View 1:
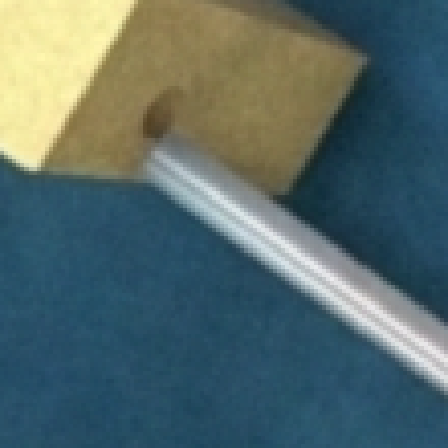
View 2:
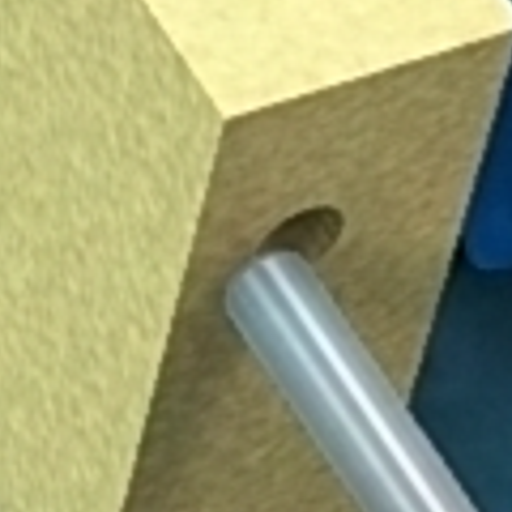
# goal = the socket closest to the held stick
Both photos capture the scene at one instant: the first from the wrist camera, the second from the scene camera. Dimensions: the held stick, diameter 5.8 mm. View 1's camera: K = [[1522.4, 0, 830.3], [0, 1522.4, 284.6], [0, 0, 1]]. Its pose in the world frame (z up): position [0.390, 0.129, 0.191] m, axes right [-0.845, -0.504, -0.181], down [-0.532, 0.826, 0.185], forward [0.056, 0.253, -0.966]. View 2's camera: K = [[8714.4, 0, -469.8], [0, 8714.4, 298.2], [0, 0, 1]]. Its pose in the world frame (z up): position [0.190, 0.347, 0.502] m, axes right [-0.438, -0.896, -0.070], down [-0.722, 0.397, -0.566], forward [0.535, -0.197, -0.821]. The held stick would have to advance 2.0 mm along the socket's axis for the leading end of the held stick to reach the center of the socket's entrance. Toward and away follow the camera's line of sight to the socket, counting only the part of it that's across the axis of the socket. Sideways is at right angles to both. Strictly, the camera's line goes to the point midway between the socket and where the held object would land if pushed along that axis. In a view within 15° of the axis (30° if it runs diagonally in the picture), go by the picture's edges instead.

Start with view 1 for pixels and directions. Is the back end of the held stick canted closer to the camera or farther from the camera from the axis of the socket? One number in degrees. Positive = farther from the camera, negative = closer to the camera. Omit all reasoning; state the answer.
-3

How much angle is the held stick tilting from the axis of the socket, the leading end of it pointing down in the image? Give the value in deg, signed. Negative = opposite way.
-3

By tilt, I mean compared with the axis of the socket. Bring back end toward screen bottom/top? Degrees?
Toward screen top, 3°

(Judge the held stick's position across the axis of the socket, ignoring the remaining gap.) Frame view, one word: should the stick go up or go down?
up

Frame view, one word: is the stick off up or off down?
down
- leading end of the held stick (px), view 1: [157, 153]
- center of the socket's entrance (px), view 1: [163, 112]
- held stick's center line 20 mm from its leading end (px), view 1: [303, 256]
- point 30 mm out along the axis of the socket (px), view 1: [395, 260]
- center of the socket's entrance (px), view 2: [298, 242]
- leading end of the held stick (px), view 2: [260, 277]
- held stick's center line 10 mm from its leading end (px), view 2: [334, 386]
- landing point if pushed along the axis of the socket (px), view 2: [245, 255]
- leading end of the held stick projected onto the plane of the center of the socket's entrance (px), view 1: [142, 143]
